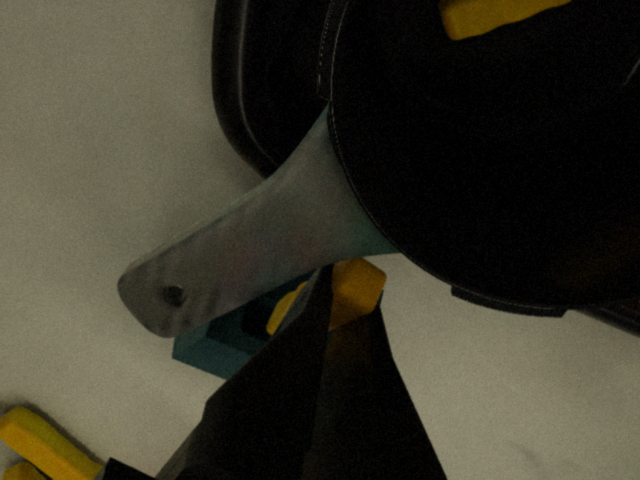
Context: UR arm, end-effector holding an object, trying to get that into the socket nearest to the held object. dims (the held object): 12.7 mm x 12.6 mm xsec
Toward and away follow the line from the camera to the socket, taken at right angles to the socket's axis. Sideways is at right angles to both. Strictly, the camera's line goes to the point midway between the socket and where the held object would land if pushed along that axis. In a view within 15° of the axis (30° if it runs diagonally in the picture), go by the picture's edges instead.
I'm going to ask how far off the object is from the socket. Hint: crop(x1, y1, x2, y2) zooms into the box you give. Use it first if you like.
crop(220, 250, 390, 420)
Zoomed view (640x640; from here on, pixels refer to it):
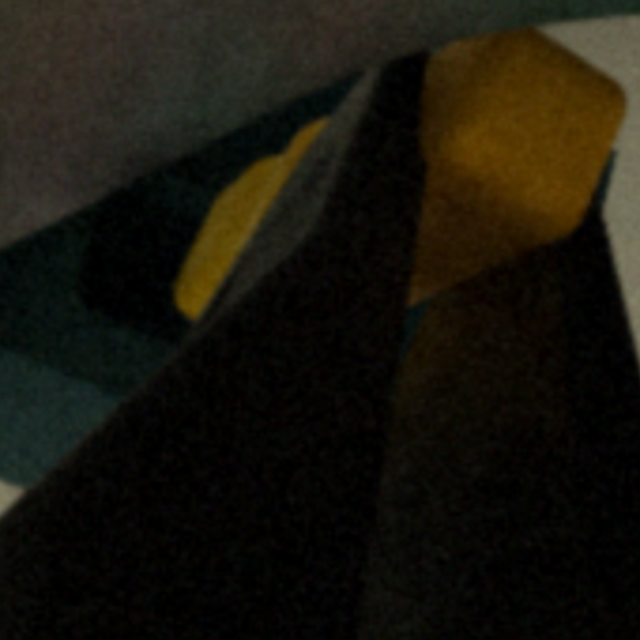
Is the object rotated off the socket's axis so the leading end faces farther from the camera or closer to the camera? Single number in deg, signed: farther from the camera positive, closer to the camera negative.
0
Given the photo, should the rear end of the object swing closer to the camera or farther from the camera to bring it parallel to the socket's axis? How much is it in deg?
0°
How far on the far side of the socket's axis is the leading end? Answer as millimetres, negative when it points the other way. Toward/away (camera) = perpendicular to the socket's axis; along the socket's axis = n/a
4
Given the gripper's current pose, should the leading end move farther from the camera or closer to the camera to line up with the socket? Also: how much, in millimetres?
closer, 4 mm
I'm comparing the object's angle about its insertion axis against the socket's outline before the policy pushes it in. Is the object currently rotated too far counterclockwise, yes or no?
No.
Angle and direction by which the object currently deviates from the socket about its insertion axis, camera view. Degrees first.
8° clockwise
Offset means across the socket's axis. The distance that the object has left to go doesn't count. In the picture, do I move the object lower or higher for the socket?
Move it higher in the picture.
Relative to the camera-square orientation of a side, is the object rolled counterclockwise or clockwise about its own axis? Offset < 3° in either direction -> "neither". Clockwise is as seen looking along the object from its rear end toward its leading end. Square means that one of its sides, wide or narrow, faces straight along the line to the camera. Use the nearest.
counterclockwise
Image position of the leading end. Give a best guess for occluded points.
[239, 280]
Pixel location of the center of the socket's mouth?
[169, 256]
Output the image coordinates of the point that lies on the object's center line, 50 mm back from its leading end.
[525, 126]
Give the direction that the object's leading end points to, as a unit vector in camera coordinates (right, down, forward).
[-0.43, 0.30, 0.85]
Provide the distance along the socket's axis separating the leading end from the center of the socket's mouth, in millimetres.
2 mm
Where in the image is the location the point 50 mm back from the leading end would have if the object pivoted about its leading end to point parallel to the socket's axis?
[527, 124]
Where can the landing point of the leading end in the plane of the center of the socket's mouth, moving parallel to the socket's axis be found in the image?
[230, 285]
